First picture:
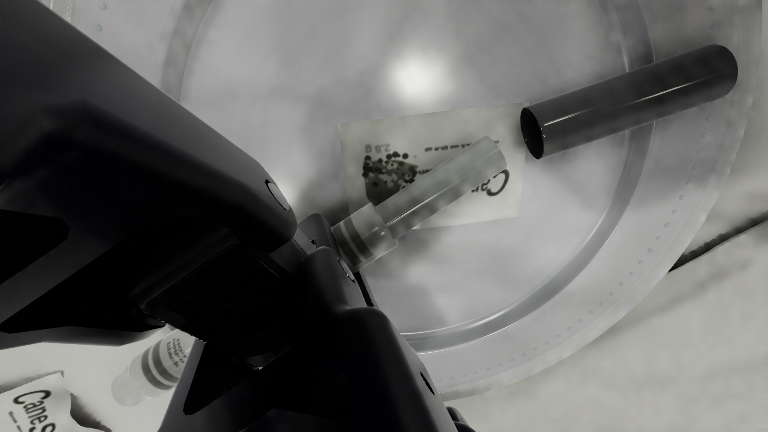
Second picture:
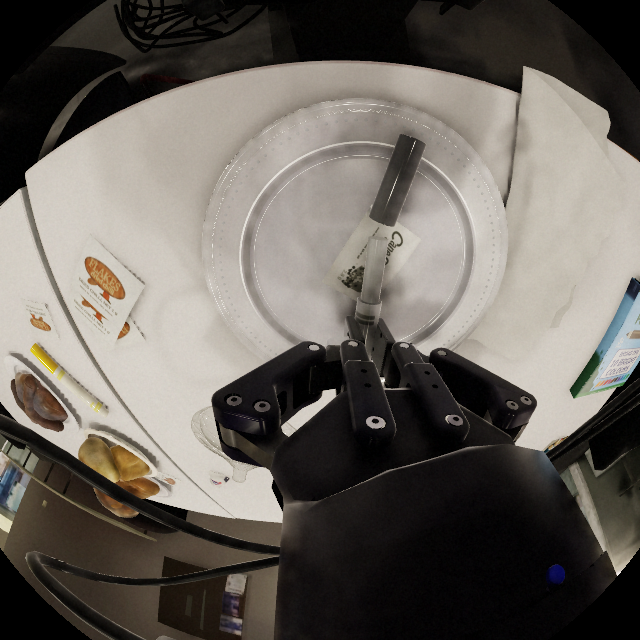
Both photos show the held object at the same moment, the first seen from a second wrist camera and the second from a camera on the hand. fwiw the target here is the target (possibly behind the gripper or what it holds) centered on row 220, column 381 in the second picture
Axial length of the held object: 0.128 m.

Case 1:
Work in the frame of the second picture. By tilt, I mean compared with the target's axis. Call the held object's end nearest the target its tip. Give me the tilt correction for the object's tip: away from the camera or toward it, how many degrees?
Toward the camera, 5.1°

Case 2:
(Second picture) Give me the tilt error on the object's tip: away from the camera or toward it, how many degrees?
Away from the camera, 5.1°

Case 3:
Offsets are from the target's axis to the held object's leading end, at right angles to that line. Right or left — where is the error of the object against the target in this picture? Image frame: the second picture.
Right

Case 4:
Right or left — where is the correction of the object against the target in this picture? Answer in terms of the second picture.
Left

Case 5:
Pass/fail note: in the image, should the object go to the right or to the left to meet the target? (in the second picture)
To the left

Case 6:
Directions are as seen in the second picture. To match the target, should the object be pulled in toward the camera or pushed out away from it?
Pulled in

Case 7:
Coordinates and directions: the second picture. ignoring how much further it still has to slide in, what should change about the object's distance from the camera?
make it closer

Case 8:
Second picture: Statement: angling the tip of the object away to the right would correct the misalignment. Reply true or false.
true

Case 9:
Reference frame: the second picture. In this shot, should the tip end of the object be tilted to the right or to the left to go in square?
It should be tilted to the right.
